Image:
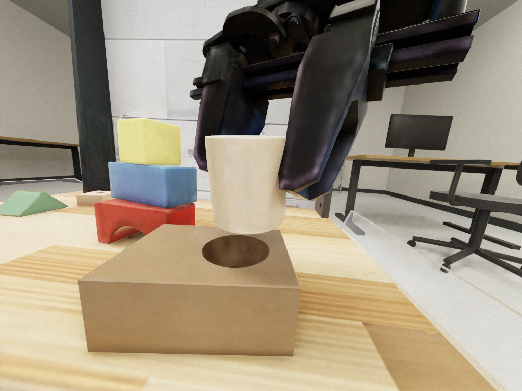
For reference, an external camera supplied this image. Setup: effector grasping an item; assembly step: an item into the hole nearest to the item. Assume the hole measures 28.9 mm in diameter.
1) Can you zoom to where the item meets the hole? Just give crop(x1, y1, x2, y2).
crop(170, 100, 380, 310)
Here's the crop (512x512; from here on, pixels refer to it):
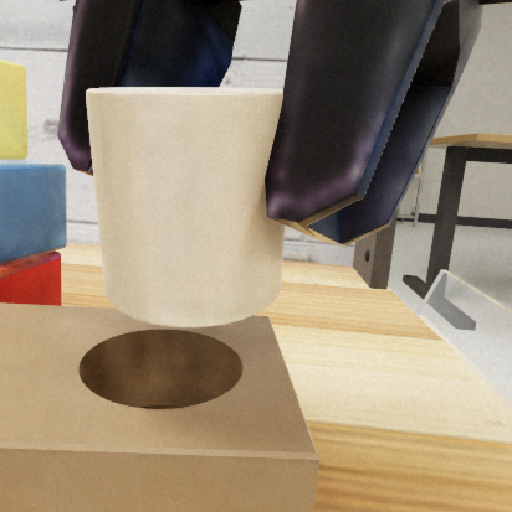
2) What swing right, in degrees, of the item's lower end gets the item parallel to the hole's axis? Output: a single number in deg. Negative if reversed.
-4
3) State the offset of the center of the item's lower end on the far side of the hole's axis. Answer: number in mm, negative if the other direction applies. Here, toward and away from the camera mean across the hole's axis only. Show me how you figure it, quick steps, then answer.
Lower end at [194, 281], hole at [163, 361]
Gap along the axis ≈ 16.7 mm
Pushed straight in, it lands at [189, 375]
Its miss has a component of 13.7 px towards the camera
Scale that way ≈ 2.84 px/mm
Offset = 13.7 / 2.84 = 4.8 mm
So: -4.8
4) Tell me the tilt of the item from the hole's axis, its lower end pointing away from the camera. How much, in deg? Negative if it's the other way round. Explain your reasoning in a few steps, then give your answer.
If it were straight, the item would be seen about 73° from end-on
It's seen about 64° from end-on
Its top leans 73 - 64 = 9° towards the camera, so its lower end points away from the camera
So: 9
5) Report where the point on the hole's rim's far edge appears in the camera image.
[166, 329]
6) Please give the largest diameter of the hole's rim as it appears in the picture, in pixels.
164
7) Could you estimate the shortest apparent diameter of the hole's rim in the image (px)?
79
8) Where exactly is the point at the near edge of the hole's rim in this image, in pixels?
[158, 409]
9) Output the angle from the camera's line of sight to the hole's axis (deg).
62
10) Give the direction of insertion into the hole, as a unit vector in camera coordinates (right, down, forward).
[-0.06, 0.98, 0.18]
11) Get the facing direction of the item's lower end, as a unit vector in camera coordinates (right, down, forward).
[-0.01, 0.94, 0.34]
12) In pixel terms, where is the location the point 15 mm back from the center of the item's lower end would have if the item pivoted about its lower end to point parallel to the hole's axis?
[198, 190]
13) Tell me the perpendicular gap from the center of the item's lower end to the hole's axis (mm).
6.7
